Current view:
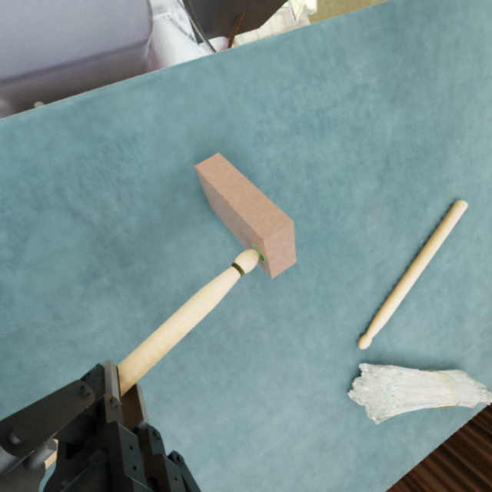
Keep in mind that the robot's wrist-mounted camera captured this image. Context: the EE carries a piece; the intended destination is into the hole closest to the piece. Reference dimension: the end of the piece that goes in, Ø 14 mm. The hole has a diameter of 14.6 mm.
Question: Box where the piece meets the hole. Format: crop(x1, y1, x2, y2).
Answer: crop(180, 200, 280, 300)
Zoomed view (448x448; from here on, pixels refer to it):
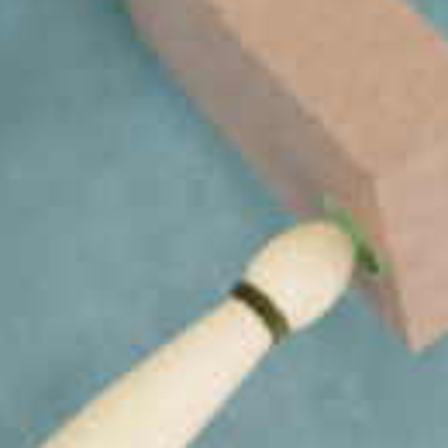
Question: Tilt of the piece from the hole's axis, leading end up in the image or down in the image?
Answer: Up
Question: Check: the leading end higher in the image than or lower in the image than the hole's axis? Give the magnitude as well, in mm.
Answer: Higher, 1.6 mm
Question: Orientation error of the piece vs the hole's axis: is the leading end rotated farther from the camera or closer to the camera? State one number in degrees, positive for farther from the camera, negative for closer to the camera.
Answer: 6
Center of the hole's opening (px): (352, 238)
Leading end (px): (343, 233)
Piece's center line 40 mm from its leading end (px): (163, 403)
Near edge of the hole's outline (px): (361, 233)
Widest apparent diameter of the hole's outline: 90 px
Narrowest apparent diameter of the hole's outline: 20 px
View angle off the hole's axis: 77 degrees
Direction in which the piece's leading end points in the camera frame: [0.70, -0.64, 0.31]
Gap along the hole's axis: 0.6 mm
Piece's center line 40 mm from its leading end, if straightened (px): (134, 370)
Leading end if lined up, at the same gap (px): (349, 240)
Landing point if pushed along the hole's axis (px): (346, 231)
